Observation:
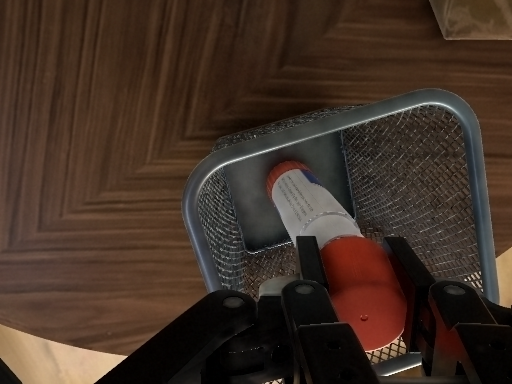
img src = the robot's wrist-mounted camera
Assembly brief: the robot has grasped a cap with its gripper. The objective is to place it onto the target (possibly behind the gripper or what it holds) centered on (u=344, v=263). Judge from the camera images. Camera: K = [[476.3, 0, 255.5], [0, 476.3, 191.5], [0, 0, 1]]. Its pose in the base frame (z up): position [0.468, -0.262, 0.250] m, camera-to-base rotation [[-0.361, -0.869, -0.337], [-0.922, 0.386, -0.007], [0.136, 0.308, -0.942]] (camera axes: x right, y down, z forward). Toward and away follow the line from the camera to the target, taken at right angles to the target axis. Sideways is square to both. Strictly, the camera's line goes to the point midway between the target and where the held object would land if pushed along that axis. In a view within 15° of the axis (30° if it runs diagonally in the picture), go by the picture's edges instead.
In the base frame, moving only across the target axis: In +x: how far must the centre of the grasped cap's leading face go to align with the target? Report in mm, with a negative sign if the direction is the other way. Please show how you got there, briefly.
Move right ≈ -0.5 mm, along [0.22, -0.98, 0.00]
Move away from the camera ≈ 1.5 mm, along [-0.98, -0.22, 0.00]
x: -0.5 × 0.22 + 1.5 × -0.98 = -1.6 mm
Final answer: -1.6

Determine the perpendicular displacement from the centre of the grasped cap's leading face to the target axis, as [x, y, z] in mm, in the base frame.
[-1.6, 0.1, 0.0]

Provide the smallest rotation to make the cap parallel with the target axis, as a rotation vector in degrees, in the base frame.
[10, 1, 0]

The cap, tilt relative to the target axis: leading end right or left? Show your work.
Leading end at [350, 270]
20 mm back along its center line: [360, 306]
If it were straight, that would be at [371, 300]
The difference has a component of 12.0 px left
At about 3.3 px/mm, that's 12.0 / 3.3 = 3.6 mm
Its rear end leans asin(3.6 / 20) = 10° that way, so its leading end points right
Final answer: right

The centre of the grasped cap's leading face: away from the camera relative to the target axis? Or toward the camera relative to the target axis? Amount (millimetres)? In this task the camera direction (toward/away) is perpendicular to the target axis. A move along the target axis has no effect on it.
toward, 1.5 mm

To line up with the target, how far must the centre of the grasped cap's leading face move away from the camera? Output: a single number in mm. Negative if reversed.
1.5

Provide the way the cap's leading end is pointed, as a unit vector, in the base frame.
[0.02, -0.18, -0.98]
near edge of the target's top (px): [328, 240]
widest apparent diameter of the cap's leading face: 79 px
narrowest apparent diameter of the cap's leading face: 66 px
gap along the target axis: 7.8 mm
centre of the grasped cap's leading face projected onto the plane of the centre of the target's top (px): [343, 260]
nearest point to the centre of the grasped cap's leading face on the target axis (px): [351, 274]
